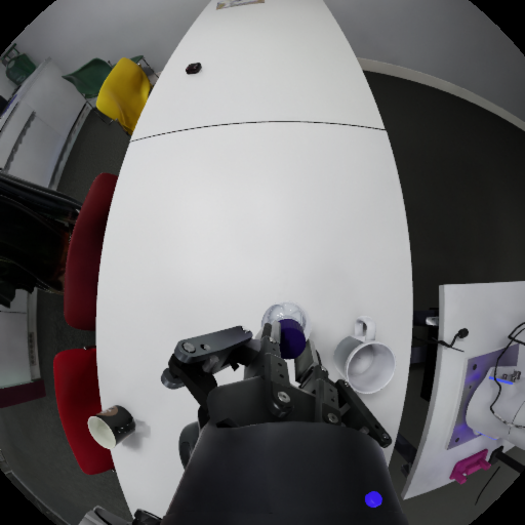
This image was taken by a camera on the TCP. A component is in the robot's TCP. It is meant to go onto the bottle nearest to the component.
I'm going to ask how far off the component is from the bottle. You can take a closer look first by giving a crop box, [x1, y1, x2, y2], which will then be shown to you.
[240, 290, 350, 400]
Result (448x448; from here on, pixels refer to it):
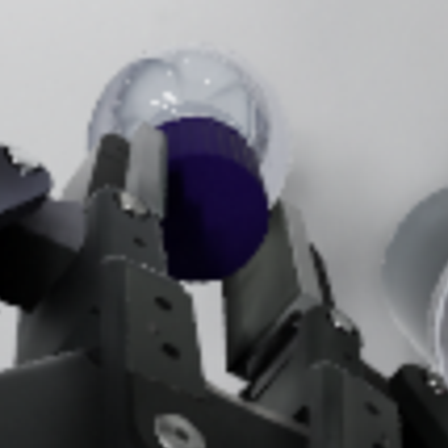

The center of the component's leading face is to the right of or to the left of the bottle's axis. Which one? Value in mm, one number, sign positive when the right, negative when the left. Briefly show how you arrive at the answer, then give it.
Leading end at (192, 176), bottle at (191, 160)
Gap along the axis ≈ 33.9 mm
Pushed straight on, it lands at (190, 159)
Its miss has a component of 1.4 px to the left
Scale that way ≈ 3.86 px/mm
Offset = 1.4 / 3.86 = 0.4 mm
So: -0.4

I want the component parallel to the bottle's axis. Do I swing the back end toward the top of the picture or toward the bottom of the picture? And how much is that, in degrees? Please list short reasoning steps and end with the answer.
Leading end at (192, 176)
20 mm back along its center line: (196, 211)
If it were straight, that would be at (193, 189)
The difference has a component of 23.1 px toward the bottom of the picture
At about 4.79 px/mm, that's 23.1 / 4.79 = 4.8 mm
Its back end leans asin(4.8 / 20) = 14° that way, so its leading end points toward the top of the picture
So: up, 14°

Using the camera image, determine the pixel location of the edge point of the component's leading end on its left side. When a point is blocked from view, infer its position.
(124, 177)

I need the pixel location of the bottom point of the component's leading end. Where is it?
(190, 236)

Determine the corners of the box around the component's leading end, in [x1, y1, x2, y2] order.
[125, 113, 258, 235]

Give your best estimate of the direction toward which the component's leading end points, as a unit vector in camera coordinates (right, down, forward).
[0.05, -0.07, 1.00]

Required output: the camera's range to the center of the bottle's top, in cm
24.7 cm

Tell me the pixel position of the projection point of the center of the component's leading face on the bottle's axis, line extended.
(193, 178)
